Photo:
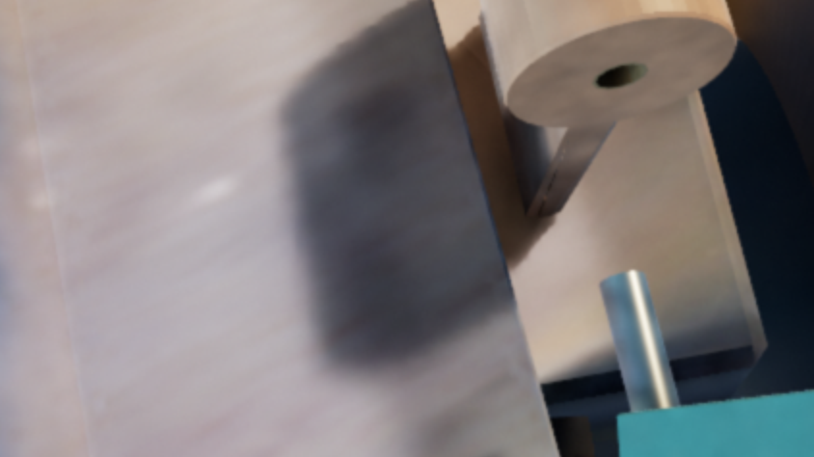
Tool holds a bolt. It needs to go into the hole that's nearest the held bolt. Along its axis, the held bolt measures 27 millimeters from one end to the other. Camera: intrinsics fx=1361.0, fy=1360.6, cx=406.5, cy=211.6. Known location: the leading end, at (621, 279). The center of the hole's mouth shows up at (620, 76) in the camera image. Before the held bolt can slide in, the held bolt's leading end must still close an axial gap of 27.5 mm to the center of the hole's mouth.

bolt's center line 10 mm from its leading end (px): (641, 353)
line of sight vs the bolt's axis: 75°
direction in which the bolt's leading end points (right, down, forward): [-0.19, -0.92, 0.34]
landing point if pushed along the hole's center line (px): (572, 88)
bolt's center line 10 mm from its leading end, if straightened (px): (641, 353)
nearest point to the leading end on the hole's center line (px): (672, 267)
